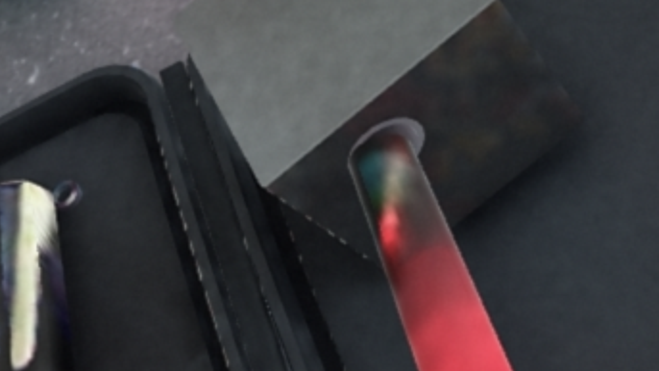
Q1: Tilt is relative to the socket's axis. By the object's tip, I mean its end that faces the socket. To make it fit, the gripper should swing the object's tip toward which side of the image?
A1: Left
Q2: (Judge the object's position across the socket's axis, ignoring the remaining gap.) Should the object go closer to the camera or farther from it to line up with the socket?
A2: Farther
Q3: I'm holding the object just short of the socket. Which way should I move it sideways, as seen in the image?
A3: Right.
